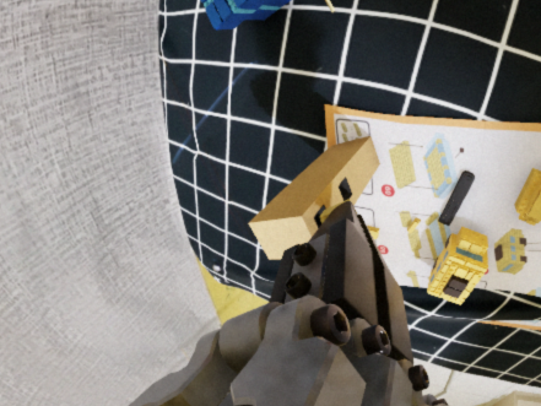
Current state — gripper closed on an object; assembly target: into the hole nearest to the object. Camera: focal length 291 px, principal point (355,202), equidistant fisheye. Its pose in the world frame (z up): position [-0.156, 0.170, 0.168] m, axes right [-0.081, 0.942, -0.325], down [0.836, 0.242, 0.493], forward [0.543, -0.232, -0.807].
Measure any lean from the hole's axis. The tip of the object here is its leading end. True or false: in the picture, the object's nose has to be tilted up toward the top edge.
True
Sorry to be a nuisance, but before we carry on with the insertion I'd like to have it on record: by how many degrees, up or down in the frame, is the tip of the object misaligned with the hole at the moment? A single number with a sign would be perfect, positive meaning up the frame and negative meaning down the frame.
-14°
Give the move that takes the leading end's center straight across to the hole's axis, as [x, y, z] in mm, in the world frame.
[0.8, 0.3, -3.1]
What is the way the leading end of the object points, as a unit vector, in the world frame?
[0.57, -0.80, 0.15]
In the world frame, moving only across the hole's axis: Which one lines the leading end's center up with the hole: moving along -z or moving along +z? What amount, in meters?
0.003 m -z
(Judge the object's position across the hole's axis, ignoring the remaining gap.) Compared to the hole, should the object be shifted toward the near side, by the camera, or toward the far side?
Toward the far side, 3 mm.
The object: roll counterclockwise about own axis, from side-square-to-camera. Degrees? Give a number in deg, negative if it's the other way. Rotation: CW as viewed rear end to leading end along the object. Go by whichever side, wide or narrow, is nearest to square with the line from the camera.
+19
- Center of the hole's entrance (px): (323,220)
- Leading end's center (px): (326,222)
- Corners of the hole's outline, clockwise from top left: (323,205), (331,223), (322,236), (314,217)
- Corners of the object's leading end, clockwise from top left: (324,209), (334,225), (328,235), (317,219)
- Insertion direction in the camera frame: [-0.89, 0.13, 0.44]
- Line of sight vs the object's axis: 61°
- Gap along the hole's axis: 0.003 m
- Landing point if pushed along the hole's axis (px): (319,223)
